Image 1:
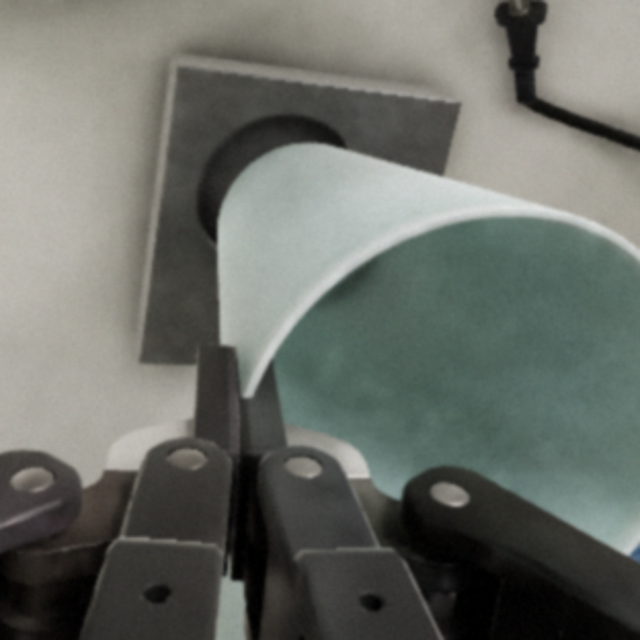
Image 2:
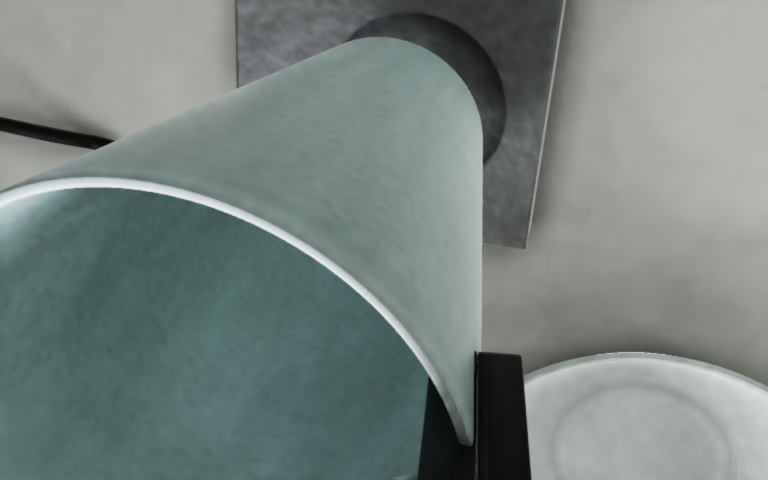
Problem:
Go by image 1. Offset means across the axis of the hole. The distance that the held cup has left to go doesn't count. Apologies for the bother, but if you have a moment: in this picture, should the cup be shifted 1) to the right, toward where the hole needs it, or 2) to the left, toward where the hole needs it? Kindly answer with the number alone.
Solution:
2

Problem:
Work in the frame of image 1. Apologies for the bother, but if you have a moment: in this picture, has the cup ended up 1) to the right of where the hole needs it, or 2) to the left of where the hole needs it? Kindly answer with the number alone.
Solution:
1

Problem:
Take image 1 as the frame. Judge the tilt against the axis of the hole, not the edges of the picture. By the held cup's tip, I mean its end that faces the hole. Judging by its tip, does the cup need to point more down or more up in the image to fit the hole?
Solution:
up
